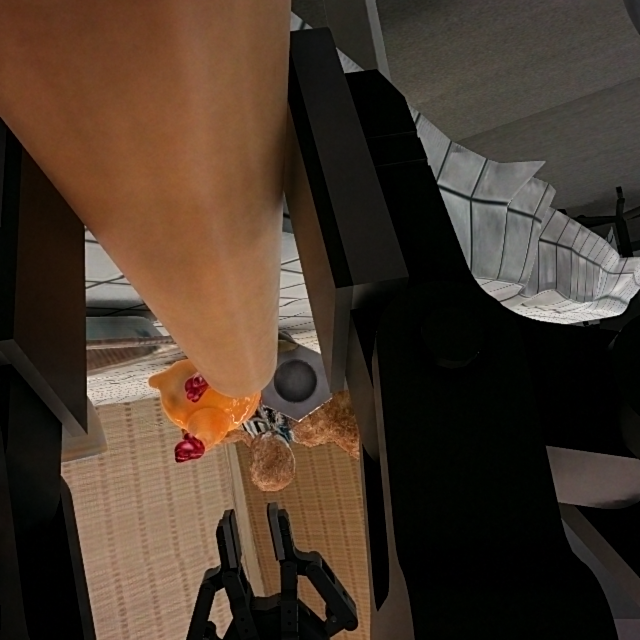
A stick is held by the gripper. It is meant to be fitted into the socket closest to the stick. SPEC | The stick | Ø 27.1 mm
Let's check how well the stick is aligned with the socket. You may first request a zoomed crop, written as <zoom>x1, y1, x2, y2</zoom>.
<zoom>150, 260, 380, 490</zoom>
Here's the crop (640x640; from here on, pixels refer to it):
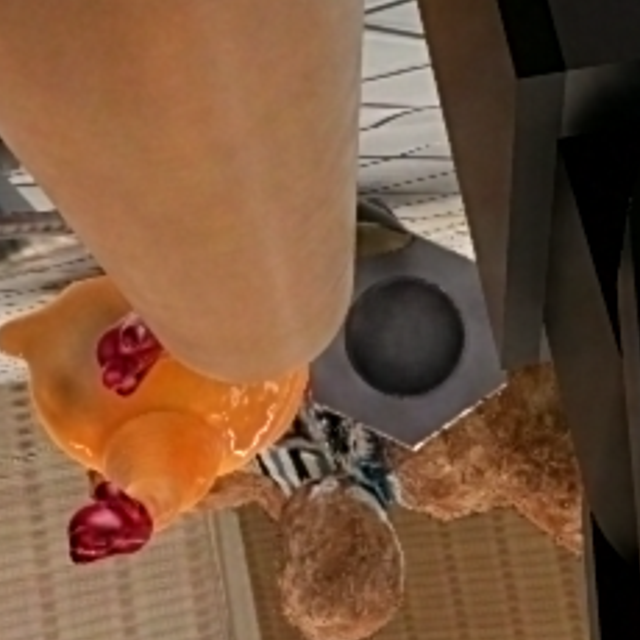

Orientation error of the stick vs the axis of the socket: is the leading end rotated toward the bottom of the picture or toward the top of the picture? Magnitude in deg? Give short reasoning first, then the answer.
Leading end at [247, 278]
50 mm back along its center line: [223, 205]
If it were straight, that would be at [179, 255]
The difference has a component of 50.3 px toward the top of the picture
At about 9.78 px/mm, that's 50.3 / 9.78 = 5.1 mm
Its tail end leans asin(5.1 / 50) = 6° that way, so its leading end points toward the bottom of the picture
Answer: 6 degrees down

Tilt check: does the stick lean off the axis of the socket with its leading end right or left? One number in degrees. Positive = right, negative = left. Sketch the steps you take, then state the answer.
Leading end at [247, 278]
50 mm back along its center line: [223, 205]
If it were straight, that would be at [179, 255]
The difference has a component of 42.7 px right
At about 9.76 px/mm, that's 42.7 / 9.76 = 4.4 mm
Its tail end leans asin(4.4 / 50) = 5° that way, so its leading end points left
Answer: -5

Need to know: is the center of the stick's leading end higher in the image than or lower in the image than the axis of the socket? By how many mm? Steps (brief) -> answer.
Leading end at [247, 278], socket at [404, 336]
Gap along the axis ≈ 239.6 mm
Pushed straight in, it lands at [378, 324]
Its miss has a component of 11.8 px toward the top of the picture
Scale that way ≈ 4.0 px/mm
Offset = 11.8 / 4.0 = 3.0 mm
Answer: 3.0 mm higher

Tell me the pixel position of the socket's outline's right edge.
[464, 335]

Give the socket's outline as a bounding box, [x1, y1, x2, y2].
[344, 275, 464, 396]

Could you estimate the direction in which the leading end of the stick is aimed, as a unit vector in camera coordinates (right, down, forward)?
[-0.07, 0.21, 0.98]

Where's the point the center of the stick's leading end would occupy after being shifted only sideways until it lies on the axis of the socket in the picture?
[297, 301]
